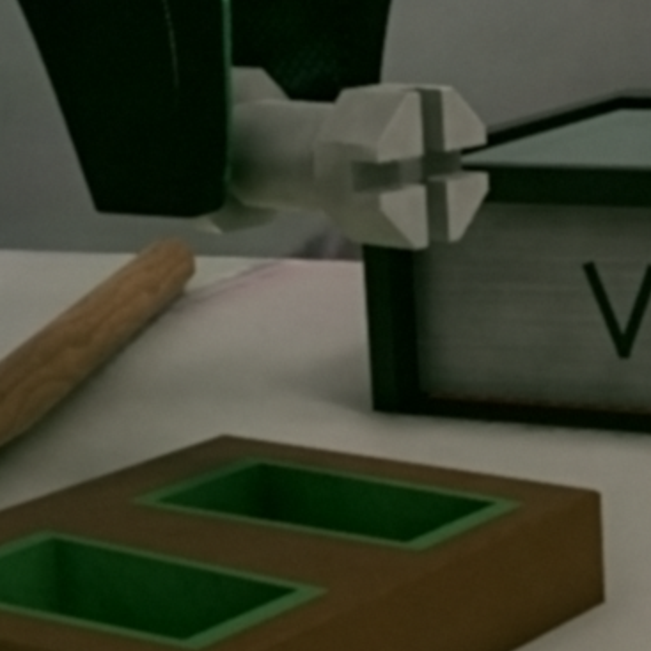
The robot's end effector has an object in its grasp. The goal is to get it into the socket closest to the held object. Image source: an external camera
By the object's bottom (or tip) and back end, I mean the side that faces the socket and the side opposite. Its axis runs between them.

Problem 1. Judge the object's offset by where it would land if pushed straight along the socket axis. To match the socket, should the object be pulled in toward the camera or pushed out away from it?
Pushed out
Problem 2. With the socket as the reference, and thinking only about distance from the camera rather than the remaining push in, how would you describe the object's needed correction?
Further from the camera
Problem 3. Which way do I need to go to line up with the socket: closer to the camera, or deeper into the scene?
Deeper into the scene.
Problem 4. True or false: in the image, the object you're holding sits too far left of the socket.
False
